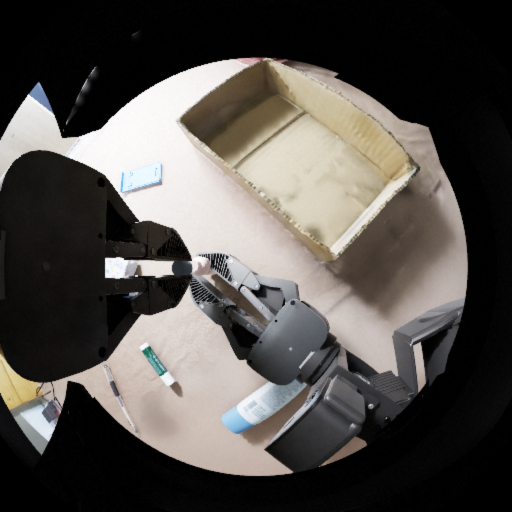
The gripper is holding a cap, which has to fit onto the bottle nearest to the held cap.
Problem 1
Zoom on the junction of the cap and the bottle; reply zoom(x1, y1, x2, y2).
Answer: zoom(120, 220, 220, 320)
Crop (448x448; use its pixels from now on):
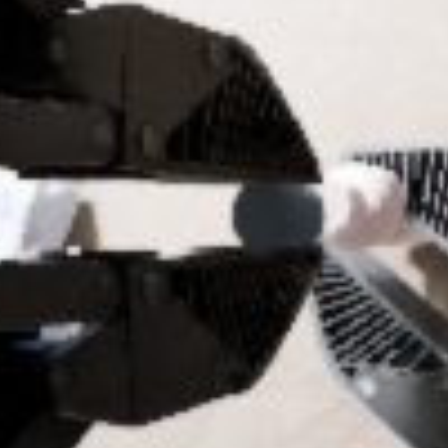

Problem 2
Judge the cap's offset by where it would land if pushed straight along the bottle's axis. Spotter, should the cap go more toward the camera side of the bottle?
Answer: Yes

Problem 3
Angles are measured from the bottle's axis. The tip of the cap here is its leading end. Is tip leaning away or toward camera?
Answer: toward

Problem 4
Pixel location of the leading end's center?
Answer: (299, 216)

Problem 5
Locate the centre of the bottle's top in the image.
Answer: (327, 205)

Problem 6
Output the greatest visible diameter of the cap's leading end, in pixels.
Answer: 69 px

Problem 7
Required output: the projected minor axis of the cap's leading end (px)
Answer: 54 px

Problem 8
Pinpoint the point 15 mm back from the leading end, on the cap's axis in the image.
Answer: (255, 215)

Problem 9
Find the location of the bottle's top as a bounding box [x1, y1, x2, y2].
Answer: [304, 180, 350, 231]

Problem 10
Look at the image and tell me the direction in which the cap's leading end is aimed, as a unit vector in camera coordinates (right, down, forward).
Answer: [0.33, 0.05, 0.94]

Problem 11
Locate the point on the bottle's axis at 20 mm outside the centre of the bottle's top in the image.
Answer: (291, 204)

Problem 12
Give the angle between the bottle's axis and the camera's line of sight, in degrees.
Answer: 22°

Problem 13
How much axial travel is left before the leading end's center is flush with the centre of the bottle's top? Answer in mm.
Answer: Can't tell exactly from this far: about 0 to 15 mm. A closer look would help.

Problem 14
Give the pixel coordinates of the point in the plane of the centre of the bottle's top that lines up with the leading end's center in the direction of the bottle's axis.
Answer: (314, 216)

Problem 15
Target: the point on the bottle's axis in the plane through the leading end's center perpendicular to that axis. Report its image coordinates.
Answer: (313, 205)

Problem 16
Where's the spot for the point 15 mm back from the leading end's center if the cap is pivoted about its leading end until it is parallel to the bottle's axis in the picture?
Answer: (270, 215)
